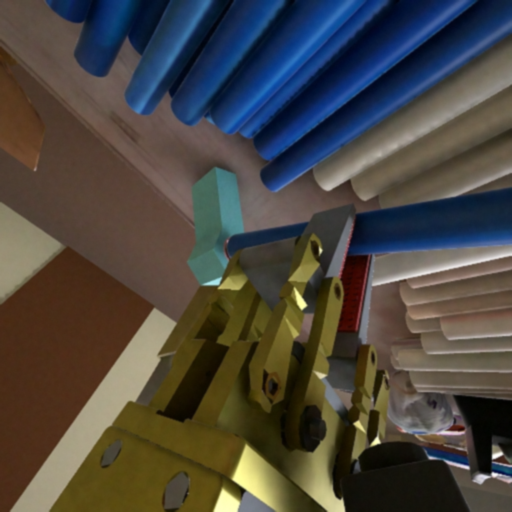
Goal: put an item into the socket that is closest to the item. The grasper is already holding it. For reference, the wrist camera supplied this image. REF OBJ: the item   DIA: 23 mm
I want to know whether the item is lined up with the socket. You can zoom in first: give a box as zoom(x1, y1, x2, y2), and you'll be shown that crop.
zoom(170, 200, 270, 300)
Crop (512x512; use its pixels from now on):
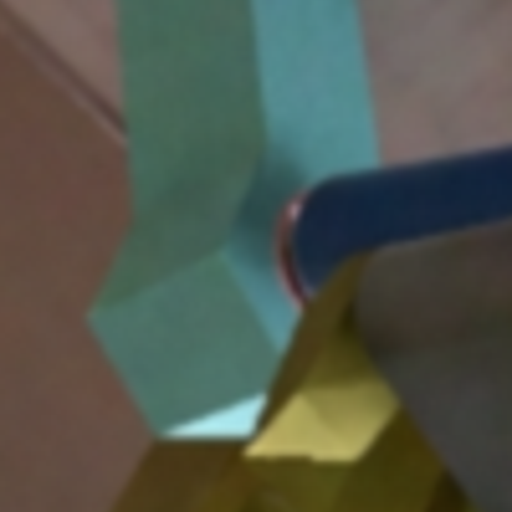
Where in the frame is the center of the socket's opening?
(339, 263)
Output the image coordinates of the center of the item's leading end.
(343, 248)
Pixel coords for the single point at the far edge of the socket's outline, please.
(385, 241)
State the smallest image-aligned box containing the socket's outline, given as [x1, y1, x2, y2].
[281, 195, 394, 332]
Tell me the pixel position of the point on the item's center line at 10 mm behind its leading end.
(387, 242)
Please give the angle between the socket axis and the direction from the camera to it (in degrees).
44
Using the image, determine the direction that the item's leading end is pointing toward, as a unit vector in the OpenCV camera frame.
[-0.72, 0.06, 0.69]
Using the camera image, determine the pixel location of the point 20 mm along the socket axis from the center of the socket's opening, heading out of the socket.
(420, 225)
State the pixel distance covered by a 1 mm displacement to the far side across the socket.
4.4
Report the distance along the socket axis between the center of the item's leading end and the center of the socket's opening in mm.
9.8 mm
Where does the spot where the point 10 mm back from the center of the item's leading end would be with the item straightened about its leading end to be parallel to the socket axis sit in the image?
(384, 228)
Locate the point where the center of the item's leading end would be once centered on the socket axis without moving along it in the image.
(378, 245)
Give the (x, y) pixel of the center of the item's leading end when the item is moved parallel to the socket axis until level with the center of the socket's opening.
(305, 266)
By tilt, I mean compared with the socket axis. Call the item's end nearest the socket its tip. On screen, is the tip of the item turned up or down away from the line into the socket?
up
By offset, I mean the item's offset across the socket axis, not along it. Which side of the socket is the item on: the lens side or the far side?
the lens side
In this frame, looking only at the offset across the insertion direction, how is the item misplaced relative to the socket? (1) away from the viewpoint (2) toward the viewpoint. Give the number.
2
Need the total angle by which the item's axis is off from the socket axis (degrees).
13
